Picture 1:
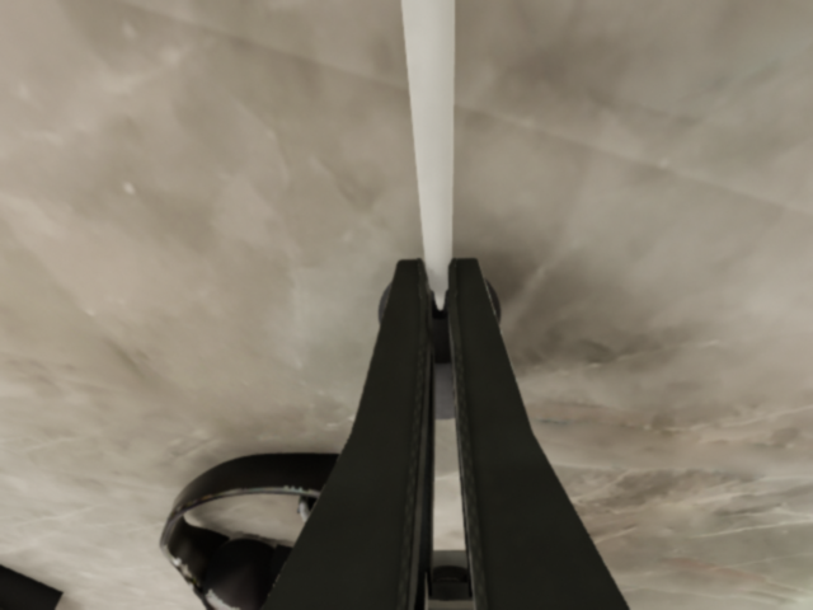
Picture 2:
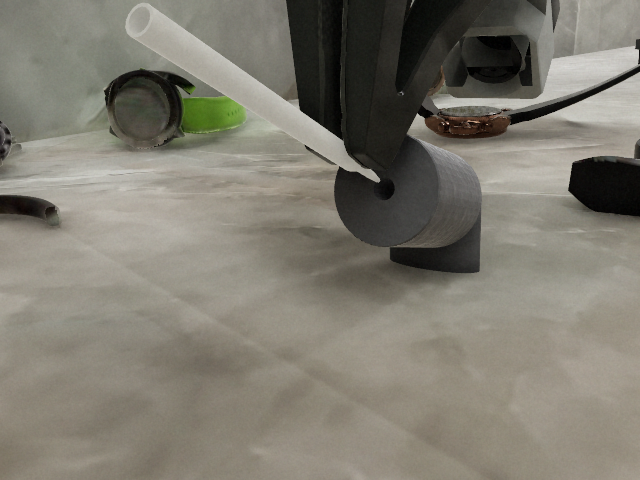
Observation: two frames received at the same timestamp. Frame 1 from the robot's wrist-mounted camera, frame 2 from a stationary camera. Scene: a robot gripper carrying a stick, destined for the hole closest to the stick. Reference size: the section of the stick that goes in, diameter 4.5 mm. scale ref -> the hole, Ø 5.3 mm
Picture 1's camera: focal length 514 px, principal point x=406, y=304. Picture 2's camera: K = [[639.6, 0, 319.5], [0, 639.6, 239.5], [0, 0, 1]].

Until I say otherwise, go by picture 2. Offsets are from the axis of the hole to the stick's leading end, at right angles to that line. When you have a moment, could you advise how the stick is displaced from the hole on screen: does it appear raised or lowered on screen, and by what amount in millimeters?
Raised, 1.6 mm

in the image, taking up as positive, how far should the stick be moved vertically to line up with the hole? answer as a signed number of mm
-1.6 mm

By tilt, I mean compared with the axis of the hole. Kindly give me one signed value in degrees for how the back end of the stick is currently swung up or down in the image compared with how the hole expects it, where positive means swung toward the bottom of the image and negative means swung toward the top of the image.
-9°
